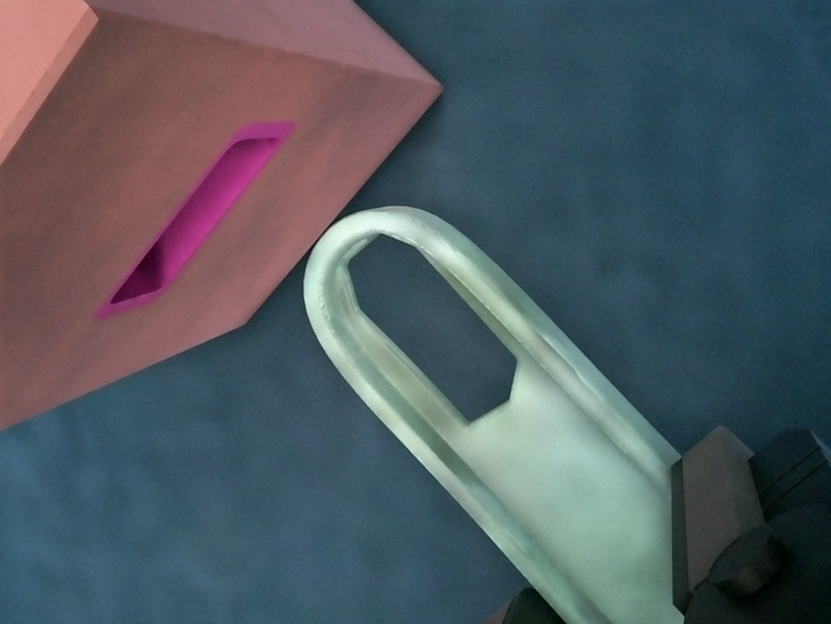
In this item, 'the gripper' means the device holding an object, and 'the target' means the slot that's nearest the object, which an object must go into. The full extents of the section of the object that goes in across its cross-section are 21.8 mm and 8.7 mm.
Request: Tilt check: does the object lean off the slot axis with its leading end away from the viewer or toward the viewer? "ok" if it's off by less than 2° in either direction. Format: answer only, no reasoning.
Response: ok
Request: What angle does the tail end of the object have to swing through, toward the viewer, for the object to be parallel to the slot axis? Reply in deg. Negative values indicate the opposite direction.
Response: -1
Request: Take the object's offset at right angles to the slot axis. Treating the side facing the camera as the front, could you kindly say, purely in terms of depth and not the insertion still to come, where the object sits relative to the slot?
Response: Behind it
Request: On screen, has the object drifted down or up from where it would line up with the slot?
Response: Up
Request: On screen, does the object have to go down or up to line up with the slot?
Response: Down
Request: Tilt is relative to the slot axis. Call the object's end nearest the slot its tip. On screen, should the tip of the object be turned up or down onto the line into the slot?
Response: down
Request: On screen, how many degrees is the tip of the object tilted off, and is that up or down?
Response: 2°, up
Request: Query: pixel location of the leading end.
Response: (333, 230)
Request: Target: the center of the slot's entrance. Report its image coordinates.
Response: (196, 220)
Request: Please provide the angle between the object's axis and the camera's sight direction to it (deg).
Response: 78
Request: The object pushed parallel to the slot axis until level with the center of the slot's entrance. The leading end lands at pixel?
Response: (268, 166)
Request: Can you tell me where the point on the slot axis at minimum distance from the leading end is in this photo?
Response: (265, 287)
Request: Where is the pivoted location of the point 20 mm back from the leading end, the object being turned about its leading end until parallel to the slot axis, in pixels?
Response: (453, 347)
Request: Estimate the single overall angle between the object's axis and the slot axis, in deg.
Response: 2
